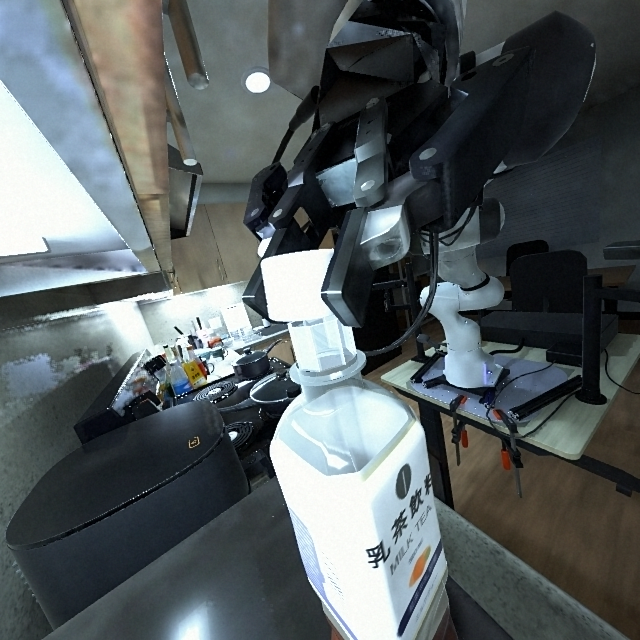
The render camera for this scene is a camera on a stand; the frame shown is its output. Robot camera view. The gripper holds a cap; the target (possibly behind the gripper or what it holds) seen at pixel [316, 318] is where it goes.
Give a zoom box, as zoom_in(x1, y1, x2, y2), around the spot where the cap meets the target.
zoom_in(220, 200, 370, 350)
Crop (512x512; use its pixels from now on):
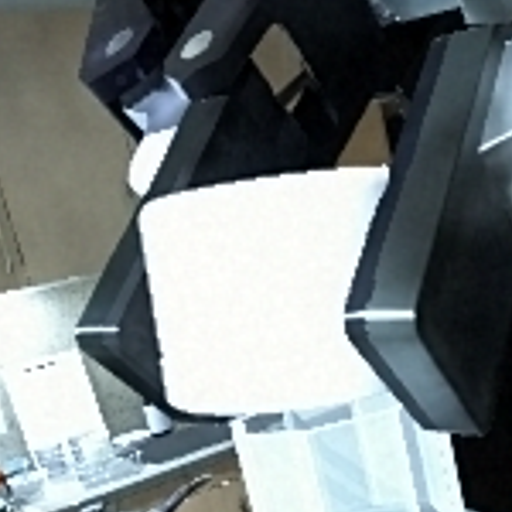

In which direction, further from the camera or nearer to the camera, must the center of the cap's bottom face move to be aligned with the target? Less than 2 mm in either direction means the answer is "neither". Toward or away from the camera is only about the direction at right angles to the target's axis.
further

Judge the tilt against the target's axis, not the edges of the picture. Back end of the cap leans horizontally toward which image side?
Right

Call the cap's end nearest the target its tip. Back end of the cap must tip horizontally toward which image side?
Left

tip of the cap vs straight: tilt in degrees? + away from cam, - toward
+2°

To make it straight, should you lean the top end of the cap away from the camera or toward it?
away
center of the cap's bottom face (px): (308, 379)
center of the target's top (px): (330, 403)
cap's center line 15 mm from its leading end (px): (290, 247)
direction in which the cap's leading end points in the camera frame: [0.12, 0.97, 0.23]
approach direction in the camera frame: [0.22, 0.95, 0.20]
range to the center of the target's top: 9.5 cm
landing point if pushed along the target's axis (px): (316, 414)
